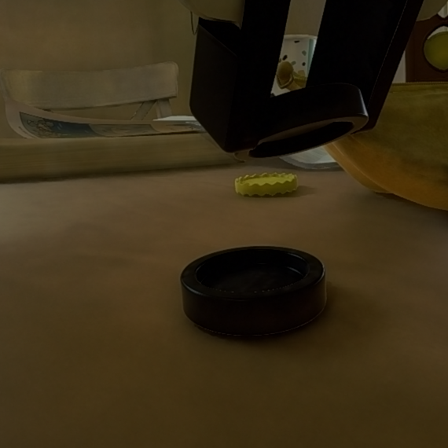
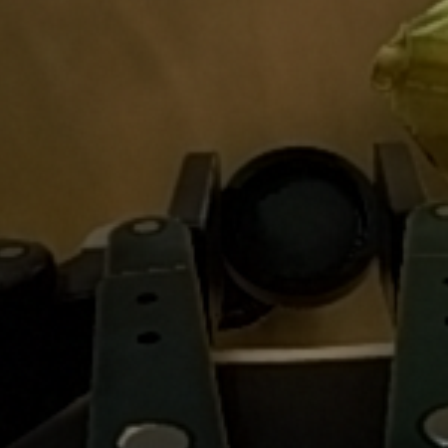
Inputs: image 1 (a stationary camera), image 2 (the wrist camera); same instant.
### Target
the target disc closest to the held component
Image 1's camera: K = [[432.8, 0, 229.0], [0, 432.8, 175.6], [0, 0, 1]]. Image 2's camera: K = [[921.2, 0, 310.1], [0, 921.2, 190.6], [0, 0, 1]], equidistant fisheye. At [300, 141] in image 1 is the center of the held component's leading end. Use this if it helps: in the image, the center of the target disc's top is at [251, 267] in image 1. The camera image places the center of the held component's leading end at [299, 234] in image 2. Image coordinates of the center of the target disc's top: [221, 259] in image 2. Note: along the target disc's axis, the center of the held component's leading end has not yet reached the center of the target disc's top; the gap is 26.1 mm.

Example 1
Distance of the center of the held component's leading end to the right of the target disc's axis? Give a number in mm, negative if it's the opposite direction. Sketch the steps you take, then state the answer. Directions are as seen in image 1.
Bottom at [300, 141], target disc at [251, 267]
Gap along the axis ≈ 26.1 mm
Pushed straight on, it lands at [305, 249]
Its miss has a component of 55.1 px right
Scale that way ≈ 4.38 px/mm
Offset = 55.1 / 4.38 = 12.6 mm
Final answer: 12.6
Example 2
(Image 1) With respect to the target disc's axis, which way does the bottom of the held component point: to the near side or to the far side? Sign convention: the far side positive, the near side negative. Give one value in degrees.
-17
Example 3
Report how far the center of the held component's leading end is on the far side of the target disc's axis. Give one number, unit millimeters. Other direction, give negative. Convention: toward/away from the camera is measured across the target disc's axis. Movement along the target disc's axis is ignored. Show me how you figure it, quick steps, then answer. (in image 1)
Bottom at [300, 141], target disc at [251, 267]
Gap along the axis ≈ 26.1 mm
Pushed straight on, it lands at [305, 249]
Its miss has a component of 16.2 px to the far side
Scale that way ≈ 1.5 px/mm
Offset = 16.2 / 1.5 = 10.8 mm
Final answer: 10.8
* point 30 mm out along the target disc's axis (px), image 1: [242, 130]
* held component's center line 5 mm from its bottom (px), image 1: [294, 120]
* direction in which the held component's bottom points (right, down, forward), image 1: [0.24, 0.96, -0.15]
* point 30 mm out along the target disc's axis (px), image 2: [212, 245]
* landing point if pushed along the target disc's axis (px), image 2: [296, 248]
